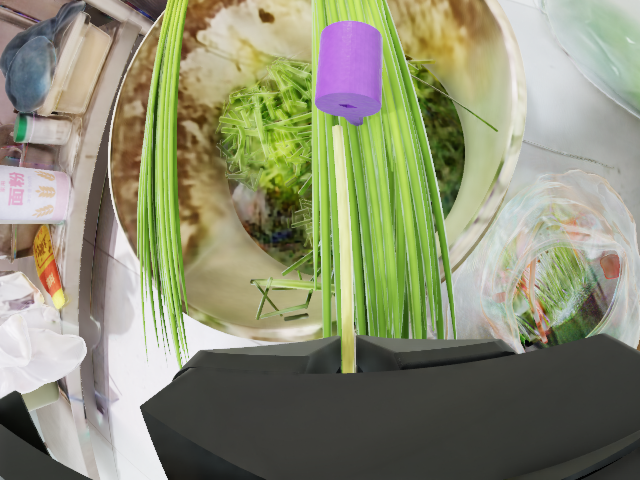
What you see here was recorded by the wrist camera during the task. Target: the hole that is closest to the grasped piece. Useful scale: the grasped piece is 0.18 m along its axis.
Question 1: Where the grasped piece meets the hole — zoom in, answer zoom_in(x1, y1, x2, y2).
zoom_in(290, 80, 420, 210)
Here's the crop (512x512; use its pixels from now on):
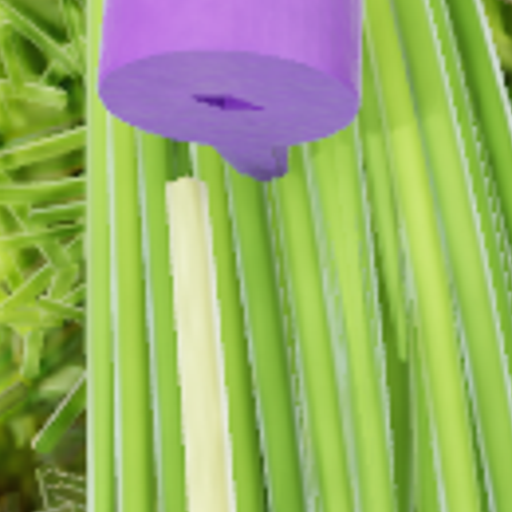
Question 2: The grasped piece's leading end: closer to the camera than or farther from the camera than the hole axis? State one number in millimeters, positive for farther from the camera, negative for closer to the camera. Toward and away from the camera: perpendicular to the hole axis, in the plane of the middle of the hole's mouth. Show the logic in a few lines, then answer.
Leading end at (185, 176), hole at (228, 103)
Gap along the axis ≈ 5.1 mm
Pushed straight in, it lands at (188, 129)
Its miss has a component of 29.2 px farther from the camera
Scale that way ≈ 3.71 px/mm
Offset = 29.2 / 3.71 = 7.9 mm
=> 7.9
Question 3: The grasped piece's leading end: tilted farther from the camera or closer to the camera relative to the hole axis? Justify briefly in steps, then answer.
If it were straight, the grasped piece would be seen about 71° from end-on
It's seen about 66° from end-on
Its rear end leans 71 - 66 = 5° closer to the camera, so its leading end points farther from the camera
=> Farther
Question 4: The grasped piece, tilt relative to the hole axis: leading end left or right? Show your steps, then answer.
Leading end at (185, 176)
20 mm back along its center line: (195, 366)
If it were straight, that would be at (172, 370)
The difference has a component of 23.1 px right
At about 10.39 px/mm, that's 23.1 / 10.39 = 2.2 mm
Its rear end leans asin(2.2 / 20) = 6° that way, so its leading end points left
=> Left
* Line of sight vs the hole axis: 67 deg
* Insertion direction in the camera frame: [0.07, -1.00, -0.05]
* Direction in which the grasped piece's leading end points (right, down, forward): [-0.03, -1.00, 0.04]
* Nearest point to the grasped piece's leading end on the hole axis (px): (225, 152)
